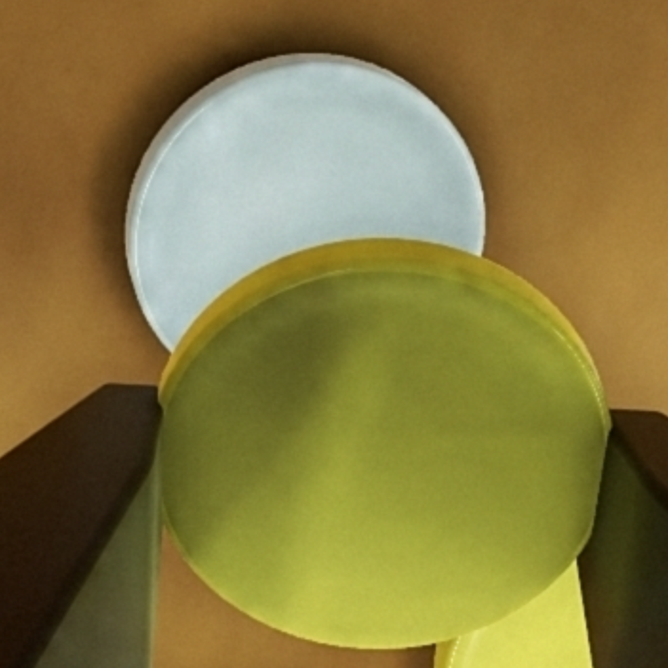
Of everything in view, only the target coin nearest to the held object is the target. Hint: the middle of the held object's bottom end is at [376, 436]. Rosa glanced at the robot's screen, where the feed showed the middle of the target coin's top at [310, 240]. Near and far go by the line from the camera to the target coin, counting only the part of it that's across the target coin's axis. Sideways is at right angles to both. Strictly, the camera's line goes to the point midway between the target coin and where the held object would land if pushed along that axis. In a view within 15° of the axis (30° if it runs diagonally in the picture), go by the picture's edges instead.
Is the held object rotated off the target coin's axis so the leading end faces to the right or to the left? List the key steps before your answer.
Leading end at [376, 436]
10 mm back along its center line: [384, 529]
If it were straight, that would be at [417, 511]
The difference has a component of 38.4 px to the left
At about 17.32 px/mm, that's 38.4 / 17.32 = 2.2 mm
Its tail end leans asin(2.2 / 10) = 13° that way, so its leading end points to the right
So: Right

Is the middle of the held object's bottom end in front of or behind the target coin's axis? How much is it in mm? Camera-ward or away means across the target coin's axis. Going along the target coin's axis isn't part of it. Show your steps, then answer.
Leading end at [376, 436], target coin at [310, 240]
Gap along the axis ≈ 27.6 mm
Pushed straight on, it lands at [292, 285]
Its miss has a component of 29.8 px away from the viewer
Scale that way ≈ 11.79 px/mm
Offset = 29.8 / 11.79 = 2.5 mm
So: Behind, 2.5 mm

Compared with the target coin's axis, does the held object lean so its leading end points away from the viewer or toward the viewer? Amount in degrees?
Toward, 1°

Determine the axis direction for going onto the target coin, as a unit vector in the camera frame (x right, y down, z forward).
[-0.12, -0.33, 0.94]

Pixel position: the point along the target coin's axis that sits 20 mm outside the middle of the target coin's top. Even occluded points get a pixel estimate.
[370, 336]

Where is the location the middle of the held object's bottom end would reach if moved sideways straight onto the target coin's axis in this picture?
[398, 382]
